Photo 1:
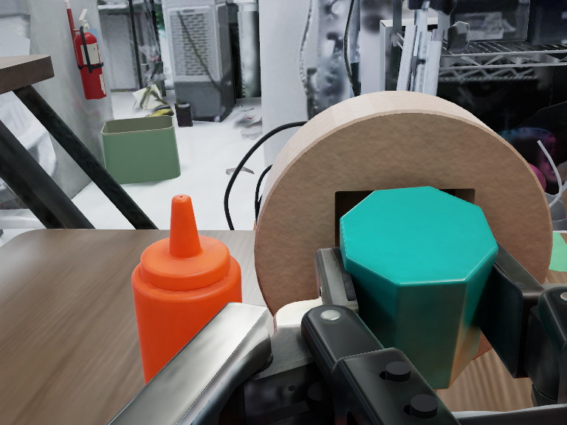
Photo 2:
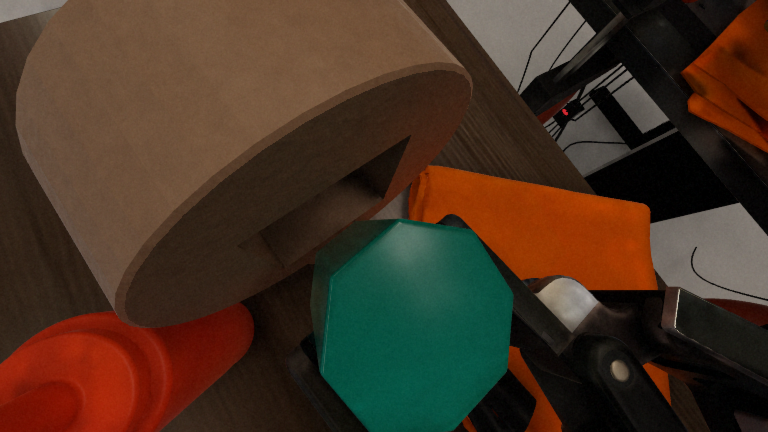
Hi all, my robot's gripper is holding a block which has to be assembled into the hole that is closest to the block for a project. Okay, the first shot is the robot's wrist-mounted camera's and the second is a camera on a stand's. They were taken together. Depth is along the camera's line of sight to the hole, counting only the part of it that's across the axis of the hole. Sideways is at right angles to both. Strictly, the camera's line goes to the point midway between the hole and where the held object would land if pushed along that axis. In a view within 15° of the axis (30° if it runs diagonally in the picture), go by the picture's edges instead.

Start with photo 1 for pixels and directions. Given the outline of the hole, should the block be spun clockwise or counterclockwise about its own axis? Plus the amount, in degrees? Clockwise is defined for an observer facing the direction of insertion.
Clockwise, 2°
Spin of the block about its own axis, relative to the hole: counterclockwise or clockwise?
Counterclockwise
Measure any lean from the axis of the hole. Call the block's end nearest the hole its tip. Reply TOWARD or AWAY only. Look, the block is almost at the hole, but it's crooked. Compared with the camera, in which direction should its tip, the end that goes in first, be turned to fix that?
AWAY
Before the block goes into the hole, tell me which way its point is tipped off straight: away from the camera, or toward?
Toward
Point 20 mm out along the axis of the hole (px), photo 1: (412, 287)
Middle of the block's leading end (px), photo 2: (346, 239)
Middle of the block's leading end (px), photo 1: (398, 242)
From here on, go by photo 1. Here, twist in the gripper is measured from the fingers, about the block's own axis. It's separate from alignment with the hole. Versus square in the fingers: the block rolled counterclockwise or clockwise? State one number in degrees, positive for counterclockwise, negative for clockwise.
0
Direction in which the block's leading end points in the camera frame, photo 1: [-0.05, -0.60, 0.80]
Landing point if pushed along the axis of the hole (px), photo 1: (393, 230)
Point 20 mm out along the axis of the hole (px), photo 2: (379, 273)
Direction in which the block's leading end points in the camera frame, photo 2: [-0.60, -0.79, -0.16]
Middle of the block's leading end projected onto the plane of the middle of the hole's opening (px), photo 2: (325, 211)
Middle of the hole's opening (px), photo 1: (402, 256)
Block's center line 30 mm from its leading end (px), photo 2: (419, 330)
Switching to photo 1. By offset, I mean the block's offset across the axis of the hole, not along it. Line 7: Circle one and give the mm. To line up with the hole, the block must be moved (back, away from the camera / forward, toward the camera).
Back, away from the camera, 9.3 mm
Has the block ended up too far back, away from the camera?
No
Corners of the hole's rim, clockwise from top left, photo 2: (235, 246), (412, 133), (383, 199), (284, 268)
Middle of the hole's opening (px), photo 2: (335, 214)
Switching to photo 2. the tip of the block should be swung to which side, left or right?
right
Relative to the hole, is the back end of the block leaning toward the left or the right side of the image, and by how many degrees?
Toward the right side, 2 degrees
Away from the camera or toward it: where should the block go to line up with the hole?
Away from it
